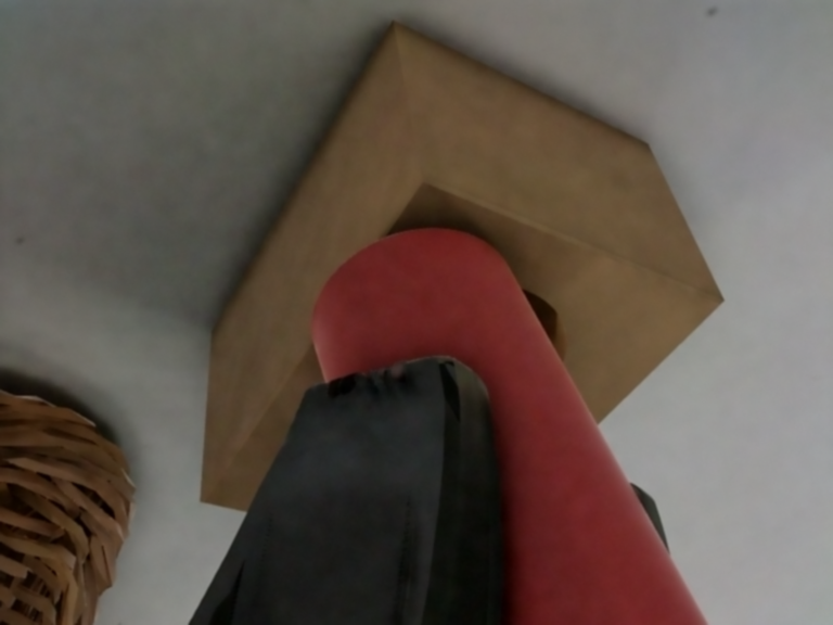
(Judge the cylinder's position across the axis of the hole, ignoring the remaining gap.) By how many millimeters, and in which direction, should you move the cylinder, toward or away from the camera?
15 mm away from the camera
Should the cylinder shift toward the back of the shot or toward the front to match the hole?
Toward the back
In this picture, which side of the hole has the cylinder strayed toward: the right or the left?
It has strayed toward the left.
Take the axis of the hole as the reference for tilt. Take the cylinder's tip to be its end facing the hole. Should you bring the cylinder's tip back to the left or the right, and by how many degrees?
The right, 9°
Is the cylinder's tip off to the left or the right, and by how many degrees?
The left, 9°
